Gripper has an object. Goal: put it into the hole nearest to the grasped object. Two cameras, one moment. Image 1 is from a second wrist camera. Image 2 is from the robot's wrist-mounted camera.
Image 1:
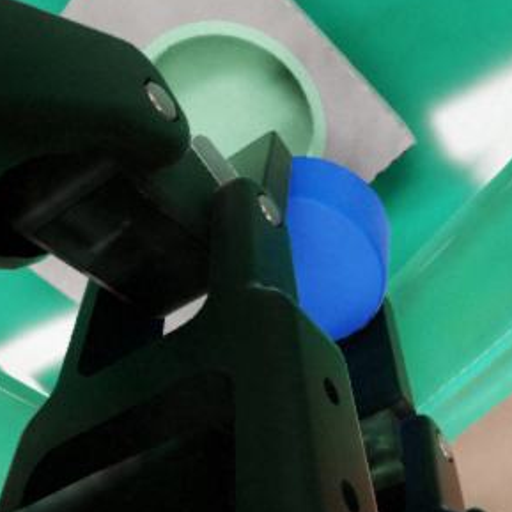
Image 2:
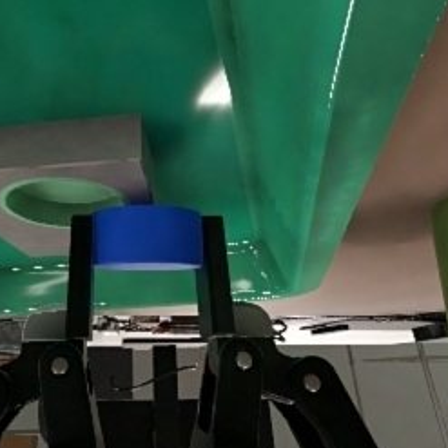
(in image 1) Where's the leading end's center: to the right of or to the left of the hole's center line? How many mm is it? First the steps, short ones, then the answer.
Leading end at (304, 234), hole at (219, 136)
Gap along the axis ≈ 5.1 mm
Pushed straight in, it lands at (304, 225)
Its miss has a component of 101.9 px right
Scale that way ≈ 4.42 px/mm
Offset = 101.9 / 4.42 = 23.1 mm
Answer: right, 23.1 mm
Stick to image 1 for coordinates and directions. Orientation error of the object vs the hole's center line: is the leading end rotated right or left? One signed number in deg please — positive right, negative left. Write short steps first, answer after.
Leading end at (304, 234)
10 mm back along its center line: (296, 259)
If it were straight, that would be at (303, 255)
The difference has a component of 5.8 px left
At about 4.73 px/mm, that's 5.8 / 4.73 = 1.2 mm
Its rear end leans asin(1.2 / 10) = 7° that way, so its leading end points right
Answer: 7
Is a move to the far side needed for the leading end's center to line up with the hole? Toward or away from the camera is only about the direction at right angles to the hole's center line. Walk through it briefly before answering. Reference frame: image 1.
Image 1: leading end at (304, 234), hole at (219, 136)
Image 2: leading end at (146, 217), hole at (66, 206)
Let g be the gap along the axis, d the offset away from image 1's camera, and s the offset to the right in image 1
s ≈ 23.1 mm
In image 1 it looks 9.8 mm out along the axis: 0.31 g + 0.9 d - 0.29 s = 9.8
In image 2 it looks 1.6 mm out along the axis: 0.92 g + 0.23 d - 0.3 s = 1.6
Solving: g = 5.1 mm, d = 16.6 mm
Answer: no
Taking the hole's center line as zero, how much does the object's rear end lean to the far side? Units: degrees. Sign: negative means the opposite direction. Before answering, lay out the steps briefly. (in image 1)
If it were straight, the object would be seen about 26° from end-on
It's seen about 33° from end-on
Its rear end leans 33 - 26 = 7° to the far side, so its leading end points to the near side
Answer: 7
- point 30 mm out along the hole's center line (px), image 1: (193, 185)
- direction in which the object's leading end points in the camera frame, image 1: [0.22, -0.56, 0.80]
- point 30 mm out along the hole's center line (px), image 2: (59, 292)
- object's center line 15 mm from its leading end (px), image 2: (146, 261)
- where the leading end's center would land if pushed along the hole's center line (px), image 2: (146, 203)
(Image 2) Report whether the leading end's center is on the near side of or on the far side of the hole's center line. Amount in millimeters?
near side, 5.2 mm
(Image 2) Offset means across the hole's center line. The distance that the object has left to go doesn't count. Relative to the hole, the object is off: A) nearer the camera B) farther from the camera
A
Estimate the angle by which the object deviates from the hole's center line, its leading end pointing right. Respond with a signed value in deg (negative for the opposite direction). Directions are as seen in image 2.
0
